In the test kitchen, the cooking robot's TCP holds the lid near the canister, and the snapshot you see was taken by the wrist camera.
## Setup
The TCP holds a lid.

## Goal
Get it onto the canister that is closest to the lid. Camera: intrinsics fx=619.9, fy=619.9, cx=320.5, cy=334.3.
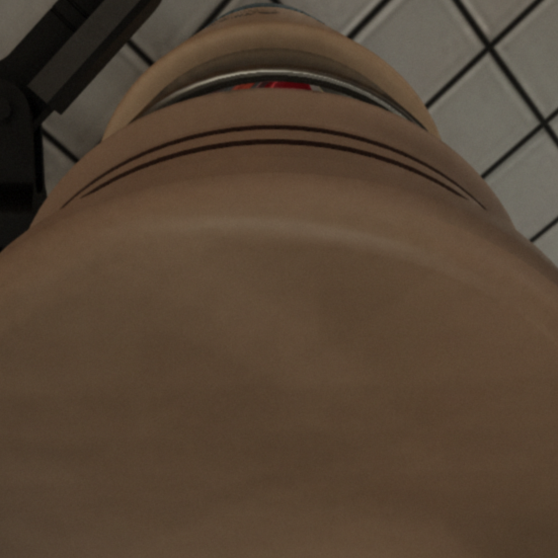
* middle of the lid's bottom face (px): x=279, y=350
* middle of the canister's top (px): x=280, y=278
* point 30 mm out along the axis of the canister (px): x=287, y=397
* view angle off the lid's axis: 34°
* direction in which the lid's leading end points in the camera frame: [-0.06, -0.54, 0.84]
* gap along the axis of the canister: 12.9 mm
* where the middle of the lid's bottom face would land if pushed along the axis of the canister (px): x=277, y=306
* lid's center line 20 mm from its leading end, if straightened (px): x=284, y=450
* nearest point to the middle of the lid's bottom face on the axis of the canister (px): x=282, y=319

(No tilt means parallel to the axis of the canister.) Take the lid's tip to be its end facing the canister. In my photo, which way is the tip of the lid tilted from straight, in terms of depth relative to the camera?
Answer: Toward the camera

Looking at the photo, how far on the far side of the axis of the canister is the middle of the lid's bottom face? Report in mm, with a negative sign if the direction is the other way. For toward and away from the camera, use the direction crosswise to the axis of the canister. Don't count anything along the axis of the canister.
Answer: 4.4
